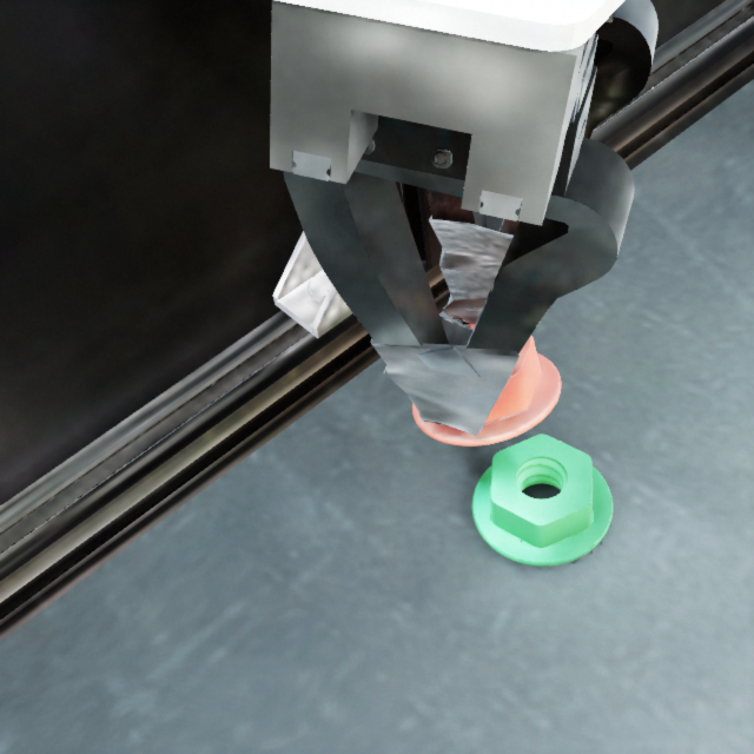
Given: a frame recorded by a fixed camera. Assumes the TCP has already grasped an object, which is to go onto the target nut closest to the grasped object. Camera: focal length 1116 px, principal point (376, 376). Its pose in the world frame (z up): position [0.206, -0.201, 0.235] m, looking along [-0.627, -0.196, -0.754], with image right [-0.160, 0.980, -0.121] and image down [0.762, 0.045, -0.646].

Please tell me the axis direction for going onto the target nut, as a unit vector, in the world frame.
[0.00, 0.00, -1.00]
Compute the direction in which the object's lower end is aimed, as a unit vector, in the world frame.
[0.20, 0.18, -0.96]
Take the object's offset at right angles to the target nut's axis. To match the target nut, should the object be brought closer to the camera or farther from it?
Closer
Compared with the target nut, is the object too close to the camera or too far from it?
Too far
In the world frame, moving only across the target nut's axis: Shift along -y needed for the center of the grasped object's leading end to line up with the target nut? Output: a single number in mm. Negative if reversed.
-12.4
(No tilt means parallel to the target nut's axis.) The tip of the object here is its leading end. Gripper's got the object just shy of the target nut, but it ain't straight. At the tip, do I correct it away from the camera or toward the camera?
Away
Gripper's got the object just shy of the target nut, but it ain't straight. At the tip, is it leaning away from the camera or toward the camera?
Toward
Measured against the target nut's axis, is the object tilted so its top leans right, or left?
left
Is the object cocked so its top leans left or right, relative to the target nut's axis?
left
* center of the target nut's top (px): (541, 476)
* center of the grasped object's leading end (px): (486, 397)
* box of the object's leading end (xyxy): [413, 352, 561, 448]
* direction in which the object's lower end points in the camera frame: [0.26, 0.78, 0.57]
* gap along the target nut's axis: 23.1 mm
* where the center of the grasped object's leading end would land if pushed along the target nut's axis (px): (491, 457)
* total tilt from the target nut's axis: 16 deg
